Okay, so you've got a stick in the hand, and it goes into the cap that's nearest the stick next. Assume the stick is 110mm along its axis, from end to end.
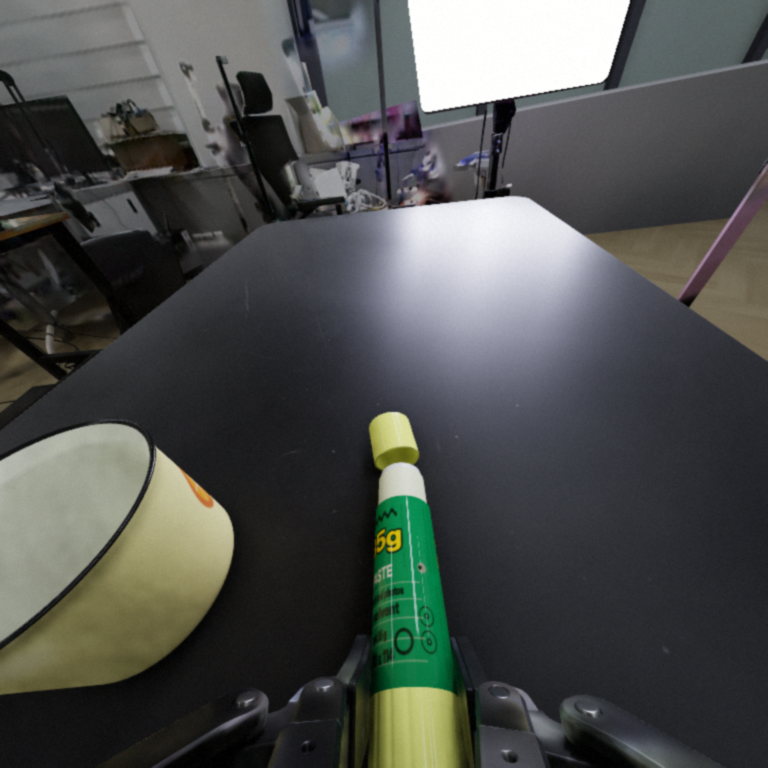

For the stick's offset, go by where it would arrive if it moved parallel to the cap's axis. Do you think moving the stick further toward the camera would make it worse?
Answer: Yes

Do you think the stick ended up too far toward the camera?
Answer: Yes

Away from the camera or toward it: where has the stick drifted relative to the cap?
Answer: Toward it

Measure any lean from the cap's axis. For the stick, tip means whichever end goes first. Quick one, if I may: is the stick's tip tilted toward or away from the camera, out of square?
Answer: Away

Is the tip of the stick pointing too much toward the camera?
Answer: No

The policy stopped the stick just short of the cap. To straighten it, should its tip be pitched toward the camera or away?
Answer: Its tip should be pitched toward the camera.

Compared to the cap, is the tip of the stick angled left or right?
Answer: Right.
